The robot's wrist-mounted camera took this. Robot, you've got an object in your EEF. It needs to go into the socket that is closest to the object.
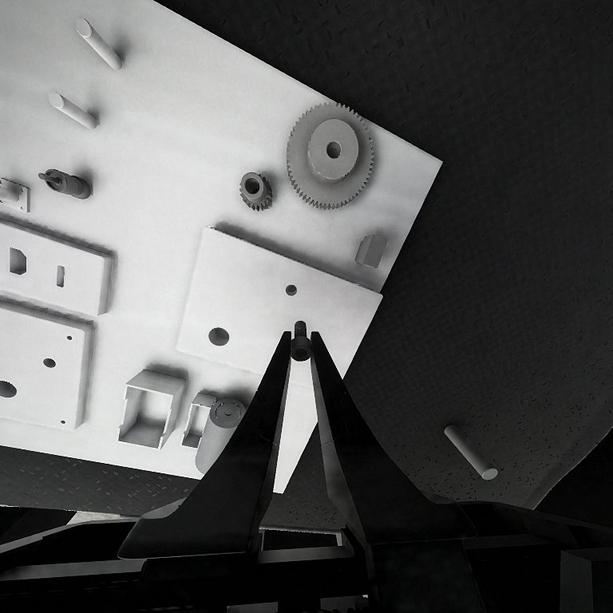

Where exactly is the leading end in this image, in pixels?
(300, 324)

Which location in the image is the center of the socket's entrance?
(291, 290)

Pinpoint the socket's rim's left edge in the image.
(285, 290)

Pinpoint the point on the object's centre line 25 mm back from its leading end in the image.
(301, 349)

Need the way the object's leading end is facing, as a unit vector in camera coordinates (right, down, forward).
[-0.05, -0.47, 0.88]

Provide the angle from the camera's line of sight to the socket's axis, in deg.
11 deg

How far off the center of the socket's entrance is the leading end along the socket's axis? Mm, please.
Unclear when looking along the axis: about 26 to 43 mm. A side view would help.

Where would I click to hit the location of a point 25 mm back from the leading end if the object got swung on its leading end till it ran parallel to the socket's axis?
(302, 341)

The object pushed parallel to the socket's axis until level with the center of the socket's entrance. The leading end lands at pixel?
(298, 312)

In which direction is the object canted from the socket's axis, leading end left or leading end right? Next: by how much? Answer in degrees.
Right, 1 deg

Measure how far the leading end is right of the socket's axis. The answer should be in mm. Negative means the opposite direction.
+5.8

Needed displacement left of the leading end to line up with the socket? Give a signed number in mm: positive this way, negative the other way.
+5.8

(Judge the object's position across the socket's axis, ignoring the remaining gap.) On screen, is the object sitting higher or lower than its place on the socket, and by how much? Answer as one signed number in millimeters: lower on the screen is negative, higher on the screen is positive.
-18.8 mm

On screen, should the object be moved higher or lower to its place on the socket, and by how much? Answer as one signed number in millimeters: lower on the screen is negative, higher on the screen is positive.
+18.8 mm

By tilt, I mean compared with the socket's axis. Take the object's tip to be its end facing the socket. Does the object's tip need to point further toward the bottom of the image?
Yes
